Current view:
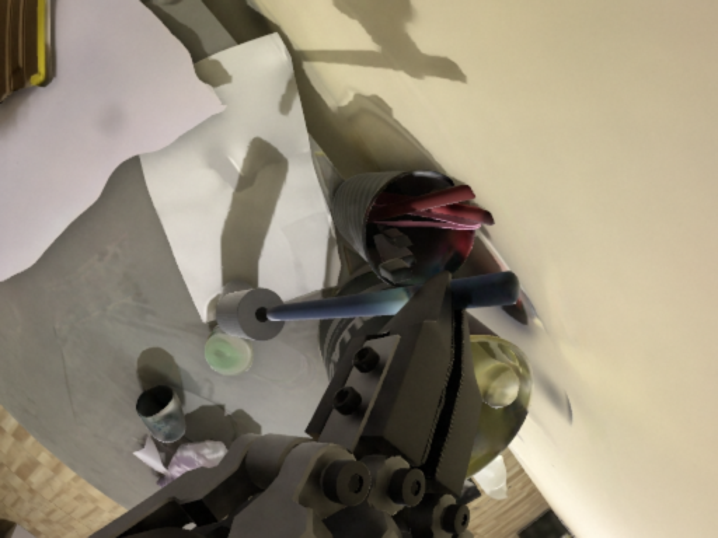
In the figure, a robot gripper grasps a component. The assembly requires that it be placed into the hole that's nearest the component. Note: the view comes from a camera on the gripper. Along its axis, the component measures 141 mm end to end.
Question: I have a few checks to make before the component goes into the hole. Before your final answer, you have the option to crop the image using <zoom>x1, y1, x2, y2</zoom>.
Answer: <zoom>190, 240, 340, 390</zoom>
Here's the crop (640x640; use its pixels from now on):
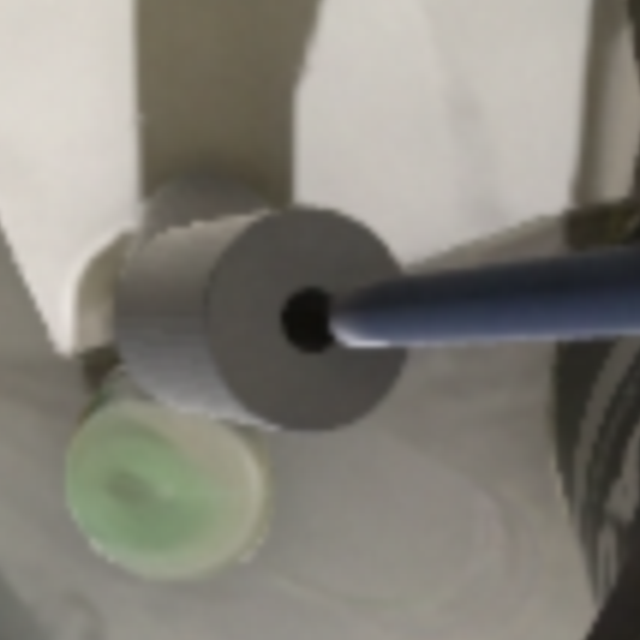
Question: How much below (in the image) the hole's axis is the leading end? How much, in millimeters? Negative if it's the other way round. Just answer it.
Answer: -1
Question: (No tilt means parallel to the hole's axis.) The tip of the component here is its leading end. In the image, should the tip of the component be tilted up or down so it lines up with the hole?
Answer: up
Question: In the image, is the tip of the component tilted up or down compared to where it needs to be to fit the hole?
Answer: down
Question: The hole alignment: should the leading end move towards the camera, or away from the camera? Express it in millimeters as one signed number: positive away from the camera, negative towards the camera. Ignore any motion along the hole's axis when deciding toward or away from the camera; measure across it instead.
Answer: 2
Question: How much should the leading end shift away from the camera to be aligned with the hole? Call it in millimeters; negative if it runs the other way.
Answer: 2
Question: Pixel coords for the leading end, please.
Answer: (354, 314)
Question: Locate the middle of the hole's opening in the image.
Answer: (312, 320)
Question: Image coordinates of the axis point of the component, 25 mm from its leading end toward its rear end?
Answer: (441, 307)
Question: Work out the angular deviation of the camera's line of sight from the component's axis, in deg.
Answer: 24°
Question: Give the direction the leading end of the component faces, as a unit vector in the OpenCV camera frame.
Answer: [-0.62, 0.14, 0.77]
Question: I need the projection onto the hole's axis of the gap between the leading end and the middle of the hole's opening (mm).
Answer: 20 mm
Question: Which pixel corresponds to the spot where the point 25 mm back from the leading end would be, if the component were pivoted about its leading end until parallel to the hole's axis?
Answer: (439, 314)
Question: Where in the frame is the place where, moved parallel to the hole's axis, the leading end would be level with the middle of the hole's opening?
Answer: (299, 314)
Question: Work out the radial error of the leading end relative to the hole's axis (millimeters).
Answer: 2 mm
